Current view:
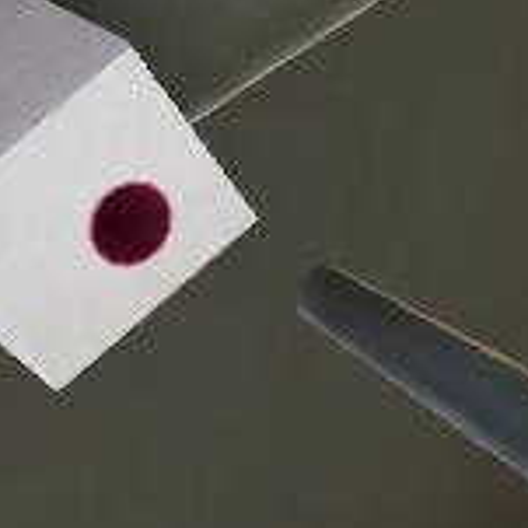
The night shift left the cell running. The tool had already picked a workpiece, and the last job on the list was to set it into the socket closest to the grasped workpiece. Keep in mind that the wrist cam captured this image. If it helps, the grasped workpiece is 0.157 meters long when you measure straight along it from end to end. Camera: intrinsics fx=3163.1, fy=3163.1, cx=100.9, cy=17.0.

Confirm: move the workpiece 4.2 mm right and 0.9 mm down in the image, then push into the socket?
No. That move goes the wrong way. Tilt the workpiece's tail end 3° left and 2° up in the image, pivoting on its leading end. Shift the workpiece 4.2 mm left and 0.9 mm down in the image. Then push it straight in.

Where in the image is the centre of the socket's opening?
(131, 223)

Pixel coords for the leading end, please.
(316, 289)

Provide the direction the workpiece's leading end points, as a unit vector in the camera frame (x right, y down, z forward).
[-0.40, -0.21, 0.89]

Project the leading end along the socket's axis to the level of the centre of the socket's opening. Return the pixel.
(184, 207)

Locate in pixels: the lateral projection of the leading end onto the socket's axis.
(258, 308)
